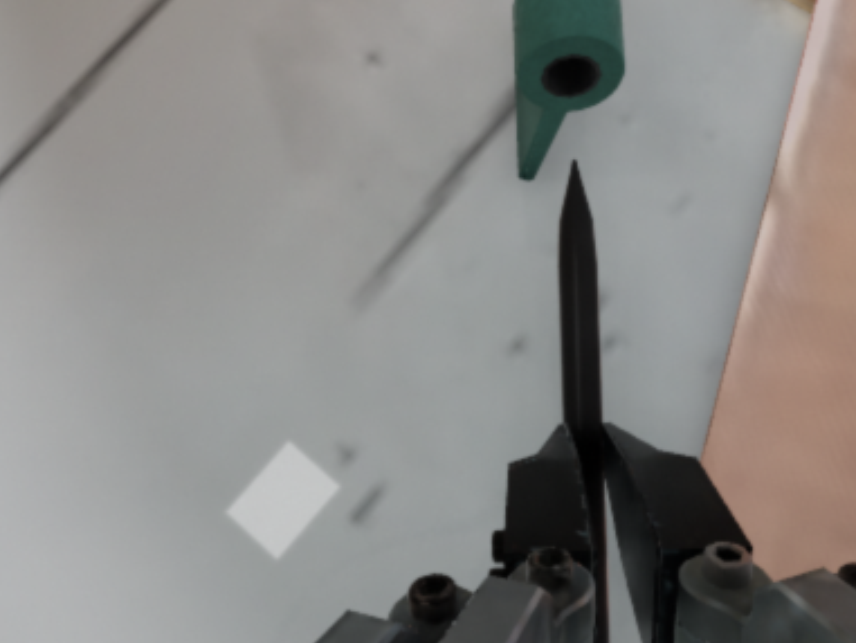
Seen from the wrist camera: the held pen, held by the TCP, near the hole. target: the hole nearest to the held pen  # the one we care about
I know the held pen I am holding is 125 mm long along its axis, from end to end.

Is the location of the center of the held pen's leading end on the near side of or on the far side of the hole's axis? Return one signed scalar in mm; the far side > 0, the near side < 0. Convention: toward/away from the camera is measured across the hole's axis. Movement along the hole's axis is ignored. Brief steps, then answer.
Leading end at [574, 160], hole at [570, 77]
Gap along the axis ≈ 22.6 mm
Pushed straight in, it lands at [569, 71]
Its miss has a component of 5.3 px to the near side
Scale that way ≈ 3.04 px/mm
Offset = 5.3 / 3.04 = 1.7 mm
Answer: -1.7

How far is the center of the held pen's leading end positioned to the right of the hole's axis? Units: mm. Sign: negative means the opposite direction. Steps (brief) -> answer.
Leading end at [574, 160], hole at [570, 77]
Gap along the axis ≈ 22.6 mm
Pushed straight in, it lands at [569, 71]
Its miss has a component of 0.8 px left
Scale that way ≈ 4.29 px/mm
Offset = 0.8 / 4.29 = 0.2 mm
Answer: -0.2

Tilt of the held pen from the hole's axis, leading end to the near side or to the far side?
near side

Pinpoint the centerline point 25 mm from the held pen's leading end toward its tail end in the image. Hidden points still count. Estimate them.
[577, 269]

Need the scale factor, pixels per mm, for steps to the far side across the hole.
3.0

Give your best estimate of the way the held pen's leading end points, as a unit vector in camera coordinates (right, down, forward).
[-0.03, -1.00, 0.01]
